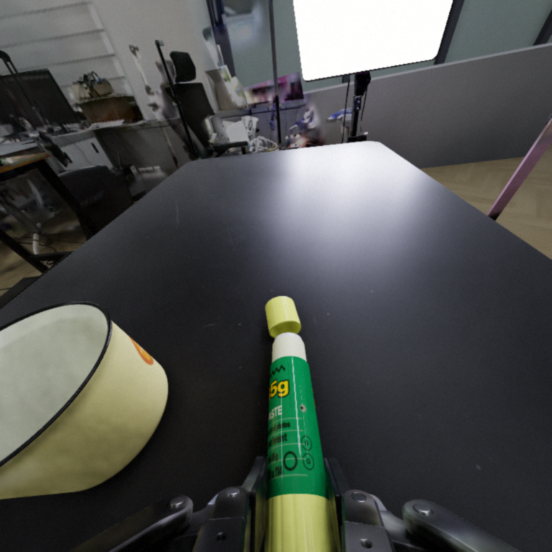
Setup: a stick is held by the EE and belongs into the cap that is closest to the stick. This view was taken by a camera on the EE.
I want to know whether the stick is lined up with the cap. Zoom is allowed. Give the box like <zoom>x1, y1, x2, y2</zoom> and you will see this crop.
<zoom>210, 250, 460, 500</zoom>
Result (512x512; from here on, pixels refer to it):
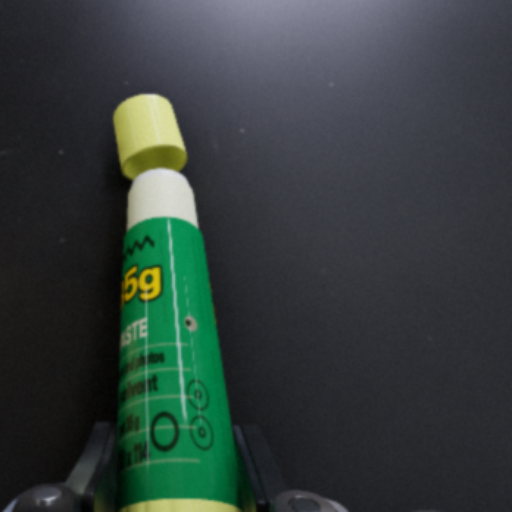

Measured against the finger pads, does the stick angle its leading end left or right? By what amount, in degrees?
Left, 2°

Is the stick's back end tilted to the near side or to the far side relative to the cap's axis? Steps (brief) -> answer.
If it were straight, the stick would be seen about 62° from end-on
It's seen about 49° from end-on
Its back end leans 62 - 49 = 13° to the near side, so its leading end points to the far side
So: Near side

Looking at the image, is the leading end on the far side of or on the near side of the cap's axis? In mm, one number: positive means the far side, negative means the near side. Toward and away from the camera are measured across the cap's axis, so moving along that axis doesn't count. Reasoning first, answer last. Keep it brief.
Leading end at (160, 188), cap at (154, 164)
Gap along the axis ≈ 12.7 mm
Pushed straight in, it lands at (154, 162)
Its miss has a component of 2.4 px to the near side
Scale that way ≈ 1.18 px/mm
Offset = 2.4 / 1.18 = 2.0 mm
So: -2.0

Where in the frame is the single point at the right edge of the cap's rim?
(184, 157)

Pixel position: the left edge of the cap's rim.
(124, 171)

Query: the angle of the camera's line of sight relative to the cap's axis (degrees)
59°

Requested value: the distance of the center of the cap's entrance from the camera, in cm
19.1 cm
